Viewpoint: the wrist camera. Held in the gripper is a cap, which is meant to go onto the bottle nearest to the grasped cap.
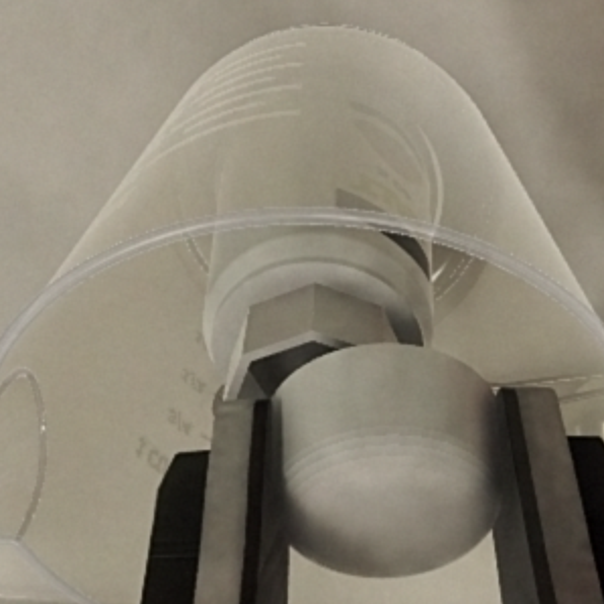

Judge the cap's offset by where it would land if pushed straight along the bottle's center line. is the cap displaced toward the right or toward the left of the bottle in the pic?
toward the right
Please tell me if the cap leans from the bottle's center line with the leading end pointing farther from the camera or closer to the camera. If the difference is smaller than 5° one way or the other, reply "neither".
neither
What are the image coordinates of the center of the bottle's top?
[315, 408]
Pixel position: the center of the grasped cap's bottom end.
[382, 433]
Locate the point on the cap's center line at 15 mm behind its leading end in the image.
[387, 523]
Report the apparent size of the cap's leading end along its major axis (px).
236 px
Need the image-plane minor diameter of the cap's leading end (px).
159 px
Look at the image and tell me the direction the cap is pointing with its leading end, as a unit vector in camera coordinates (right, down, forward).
[-0.04, -0.77, 0.64]
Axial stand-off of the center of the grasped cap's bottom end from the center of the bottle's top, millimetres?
5 mm
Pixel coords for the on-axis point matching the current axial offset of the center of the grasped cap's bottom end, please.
[314, 433]
